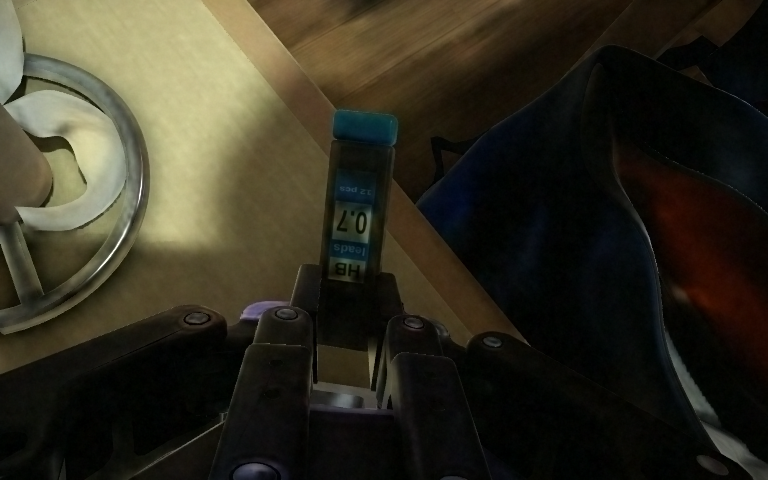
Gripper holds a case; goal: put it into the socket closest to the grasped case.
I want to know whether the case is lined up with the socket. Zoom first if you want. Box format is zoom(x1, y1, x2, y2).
zoom(180, 100, 560, 480)
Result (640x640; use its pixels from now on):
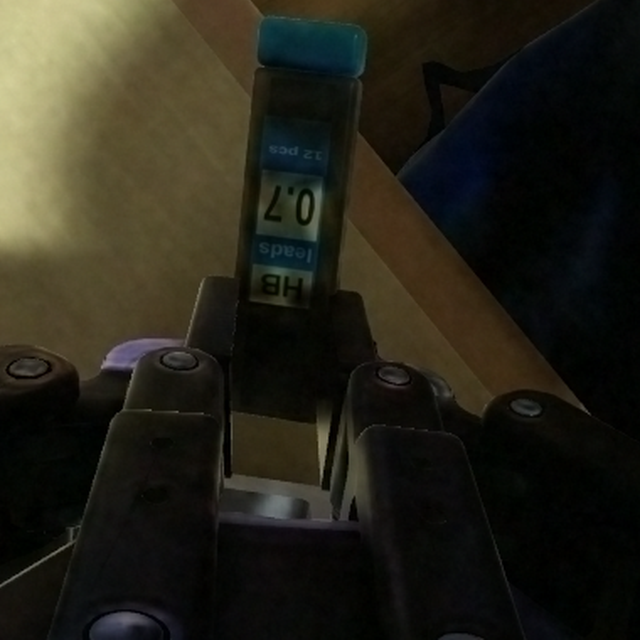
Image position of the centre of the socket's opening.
(253, 506)
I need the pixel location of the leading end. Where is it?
(274, 411)
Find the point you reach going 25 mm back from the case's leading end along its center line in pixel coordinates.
(287, 286)
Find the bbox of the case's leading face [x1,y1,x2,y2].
[219, 396, 326, 428]
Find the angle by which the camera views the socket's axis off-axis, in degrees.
65.2
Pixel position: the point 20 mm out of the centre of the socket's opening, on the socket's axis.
(272, 409)
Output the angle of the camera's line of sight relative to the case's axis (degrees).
69.4
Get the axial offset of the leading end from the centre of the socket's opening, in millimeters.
20
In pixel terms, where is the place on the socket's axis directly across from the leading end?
(272, 411)
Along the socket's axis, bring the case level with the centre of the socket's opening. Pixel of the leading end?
(255, 506)
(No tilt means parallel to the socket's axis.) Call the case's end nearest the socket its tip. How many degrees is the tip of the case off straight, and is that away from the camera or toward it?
1.9°, away from the camera
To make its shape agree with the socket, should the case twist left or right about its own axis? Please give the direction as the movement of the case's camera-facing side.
right
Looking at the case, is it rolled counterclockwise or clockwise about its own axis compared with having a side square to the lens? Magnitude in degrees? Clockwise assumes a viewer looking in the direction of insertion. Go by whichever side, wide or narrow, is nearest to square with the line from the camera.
9.9° clockwise
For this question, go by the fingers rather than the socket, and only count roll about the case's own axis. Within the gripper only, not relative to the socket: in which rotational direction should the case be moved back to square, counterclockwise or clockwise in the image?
Counterclockwise
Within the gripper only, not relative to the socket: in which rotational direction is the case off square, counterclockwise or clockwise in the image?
Clockwise
